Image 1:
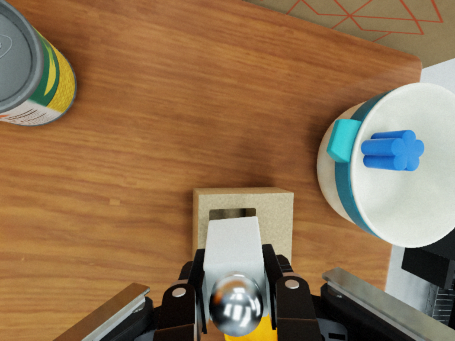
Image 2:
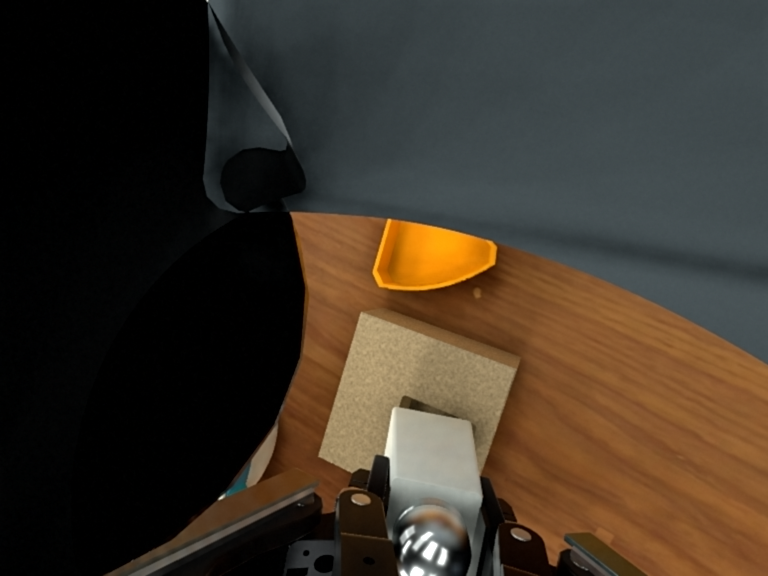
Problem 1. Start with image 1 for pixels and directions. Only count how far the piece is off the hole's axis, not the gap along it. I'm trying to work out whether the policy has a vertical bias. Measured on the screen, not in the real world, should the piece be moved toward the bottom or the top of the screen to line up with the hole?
Top
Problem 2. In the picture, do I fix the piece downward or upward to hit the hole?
Fix it upward in the picture.
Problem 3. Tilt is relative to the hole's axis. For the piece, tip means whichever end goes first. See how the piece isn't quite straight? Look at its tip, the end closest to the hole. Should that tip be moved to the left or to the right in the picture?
Left
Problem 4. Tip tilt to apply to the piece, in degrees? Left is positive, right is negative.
+16°
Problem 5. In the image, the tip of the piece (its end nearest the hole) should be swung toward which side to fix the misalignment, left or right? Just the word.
left
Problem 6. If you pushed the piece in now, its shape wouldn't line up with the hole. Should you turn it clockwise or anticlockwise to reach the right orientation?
Turn it clockwise.
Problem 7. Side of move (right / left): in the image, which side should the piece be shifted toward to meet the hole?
Right
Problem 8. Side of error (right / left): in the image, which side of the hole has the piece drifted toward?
Left
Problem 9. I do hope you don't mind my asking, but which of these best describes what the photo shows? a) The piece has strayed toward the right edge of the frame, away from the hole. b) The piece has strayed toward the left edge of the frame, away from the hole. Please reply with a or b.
b
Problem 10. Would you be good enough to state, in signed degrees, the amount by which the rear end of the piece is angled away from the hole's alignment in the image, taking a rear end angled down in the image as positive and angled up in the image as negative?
+2°
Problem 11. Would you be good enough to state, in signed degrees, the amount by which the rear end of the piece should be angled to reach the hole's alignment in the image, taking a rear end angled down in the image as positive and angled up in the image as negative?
-2°
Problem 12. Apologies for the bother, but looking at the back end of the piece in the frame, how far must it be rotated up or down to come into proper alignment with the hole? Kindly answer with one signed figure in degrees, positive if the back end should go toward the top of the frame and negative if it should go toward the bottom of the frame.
+2°
